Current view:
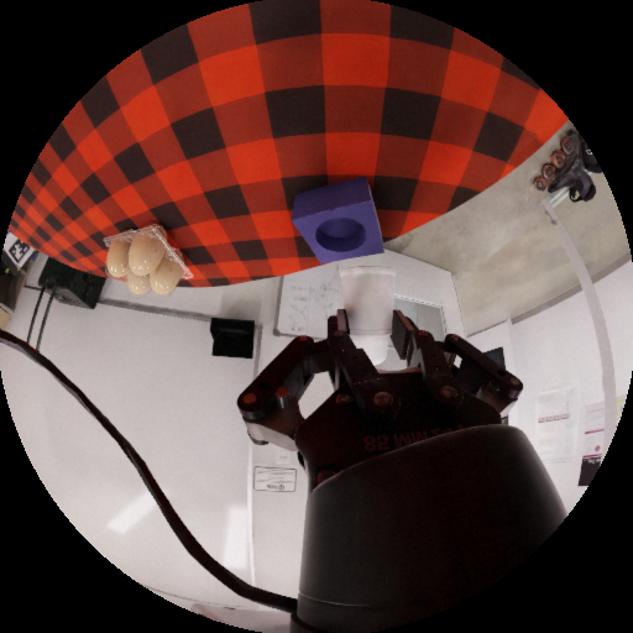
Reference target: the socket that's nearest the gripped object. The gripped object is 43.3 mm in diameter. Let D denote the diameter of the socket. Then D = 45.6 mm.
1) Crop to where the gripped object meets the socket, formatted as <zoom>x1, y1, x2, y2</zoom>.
<zoom>260, 190, 490, 420</zoom>
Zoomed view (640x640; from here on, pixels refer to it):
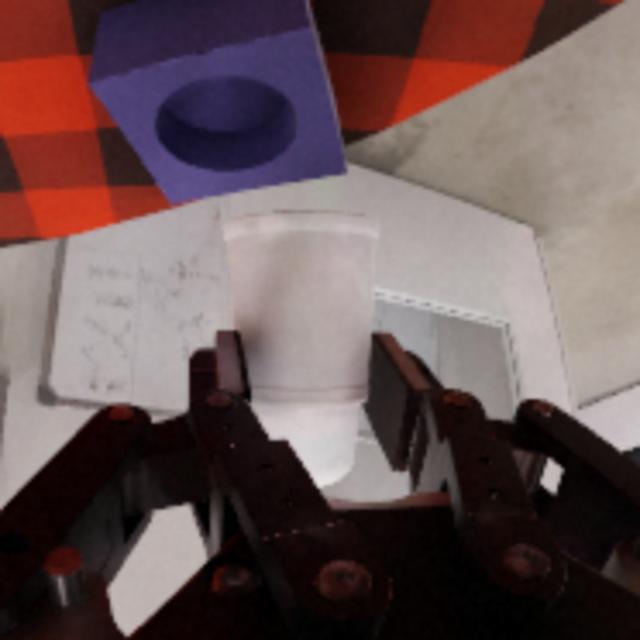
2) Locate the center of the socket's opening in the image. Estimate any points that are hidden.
(226, 127)
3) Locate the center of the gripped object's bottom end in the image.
(301, 223)
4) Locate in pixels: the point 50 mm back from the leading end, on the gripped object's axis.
(302, 404)
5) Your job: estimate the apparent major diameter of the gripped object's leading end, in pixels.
156 px
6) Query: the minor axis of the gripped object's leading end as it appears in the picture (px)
24 px
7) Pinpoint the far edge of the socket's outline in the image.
(232, 171)
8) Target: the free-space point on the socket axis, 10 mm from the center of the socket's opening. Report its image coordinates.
(227, 151)
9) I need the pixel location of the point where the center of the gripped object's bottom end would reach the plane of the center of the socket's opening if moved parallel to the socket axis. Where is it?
(290, 116)
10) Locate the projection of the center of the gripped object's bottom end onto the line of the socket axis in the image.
(229, 233)
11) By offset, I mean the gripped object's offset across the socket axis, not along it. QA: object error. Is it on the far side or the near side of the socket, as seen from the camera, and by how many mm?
Near side, 4 mm
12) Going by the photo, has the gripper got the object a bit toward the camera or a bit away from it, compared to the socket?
A bit toward the camera, 4 mm.
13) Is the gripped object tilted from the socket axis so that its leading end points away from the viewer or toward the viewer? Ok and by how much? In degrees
toward, 25°
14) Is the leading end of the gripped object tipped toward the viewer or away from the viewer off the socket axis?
toward
